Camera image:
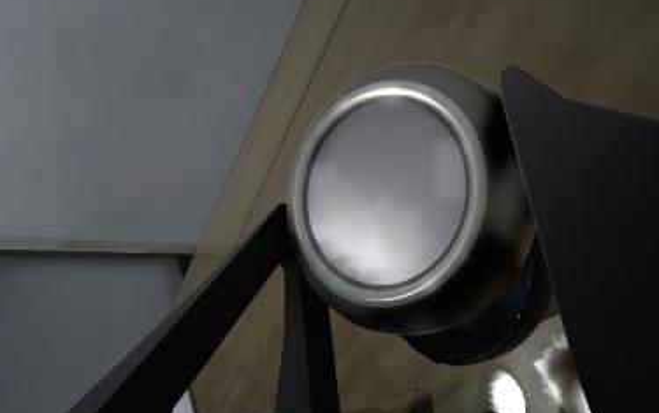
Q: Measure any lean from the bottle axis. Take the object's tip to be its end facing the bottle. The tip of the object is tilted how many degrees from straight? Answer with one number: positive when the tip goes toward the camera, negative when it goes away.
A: -15°
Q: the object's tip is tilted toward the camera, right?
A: no
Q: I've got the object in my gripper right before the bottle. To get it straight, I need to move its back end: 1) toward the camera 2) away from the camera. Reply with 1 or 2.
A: 2
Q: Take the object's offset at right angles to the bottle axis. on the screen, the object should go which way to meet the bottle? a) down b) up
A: a
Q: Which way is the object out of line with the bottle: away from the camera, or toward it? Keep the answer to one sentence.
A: It is out of line toward the camera.
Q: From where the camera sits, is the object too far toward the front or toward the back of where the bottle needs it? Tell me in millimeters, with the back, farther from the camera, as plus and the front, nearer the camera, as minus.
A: -6.4 mm
